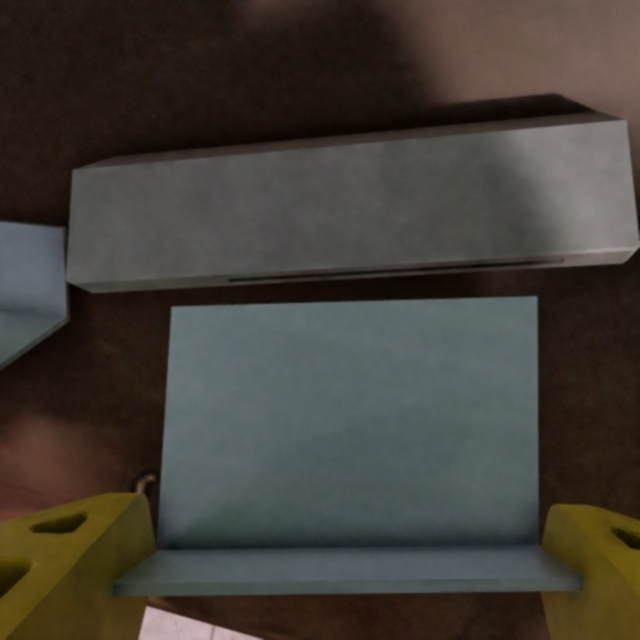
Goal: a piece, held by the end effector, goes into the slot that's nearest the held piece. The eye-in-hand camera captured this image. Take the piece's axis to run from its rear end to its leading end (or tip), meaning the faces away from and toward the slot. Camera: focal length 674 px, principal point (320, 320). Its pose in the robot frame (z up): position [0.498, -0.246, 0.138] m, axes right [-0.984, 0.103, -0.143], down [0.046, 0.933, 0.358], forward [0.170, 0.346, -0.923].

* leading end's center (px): (352, 302)
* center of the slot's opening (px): (388, 271)
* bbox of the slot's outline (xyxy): [224, 259, 564, 282]
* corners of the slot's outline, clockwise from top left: (224, 278), (564, 259), (562, 263), (228, 282)
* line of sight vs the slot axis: 75°
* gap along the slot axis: 8 mm
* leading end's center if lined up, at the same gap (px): (389, 315)
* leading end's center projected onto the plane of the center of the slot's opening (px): (351, 254)
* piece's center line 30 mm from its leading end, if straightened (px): (356, 504)
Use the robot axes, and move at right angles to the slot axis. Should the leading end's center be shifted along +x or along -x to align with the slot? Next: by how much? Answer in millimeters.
-x, 5 mm
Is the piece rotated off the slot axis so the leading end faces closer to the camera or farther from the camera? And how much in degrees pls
closer, 4°
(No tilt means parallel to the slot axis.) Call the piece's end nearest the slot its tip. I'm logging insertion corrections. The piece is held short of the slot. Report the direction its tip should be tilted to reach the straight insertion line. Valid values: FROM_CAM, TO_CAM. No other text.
FROM_CAM
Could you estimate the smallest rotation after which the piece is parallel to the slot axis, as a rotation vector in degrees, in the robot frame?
[4, 0, 0]
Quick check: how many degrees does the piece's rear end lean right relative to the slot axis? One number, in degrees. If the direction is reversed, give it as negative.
0
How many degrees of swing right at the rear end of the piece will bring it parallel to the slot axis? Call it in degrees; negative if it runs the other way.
0
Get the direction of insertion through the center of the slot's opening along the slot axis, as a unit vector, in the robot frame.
[0.00, -0.85, -0.53]
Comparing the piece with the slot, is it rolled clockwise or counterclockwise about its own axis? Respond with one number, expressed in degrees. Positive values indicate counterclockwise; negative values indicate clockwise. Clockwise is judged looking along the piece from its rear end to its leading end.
-8
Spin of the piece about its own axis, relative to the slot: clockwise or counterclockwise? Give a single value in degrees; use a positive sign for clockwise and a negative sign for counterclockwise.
8
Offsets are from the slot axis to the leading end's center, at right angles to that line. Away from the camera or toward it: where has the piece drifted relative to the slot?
Toward it
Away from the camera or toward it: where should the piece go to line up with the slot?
Away from it
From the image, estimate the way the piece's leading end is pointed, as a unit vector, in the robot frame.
[0.00, -0.88, -0.47]
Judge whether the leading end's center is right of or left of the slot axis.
left
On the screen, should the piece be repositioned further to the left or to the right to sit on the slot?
It should be repositioned further to the right.
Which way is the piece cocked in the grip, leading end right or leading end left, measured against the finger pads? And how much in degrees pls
left, 3°
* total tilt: 4°
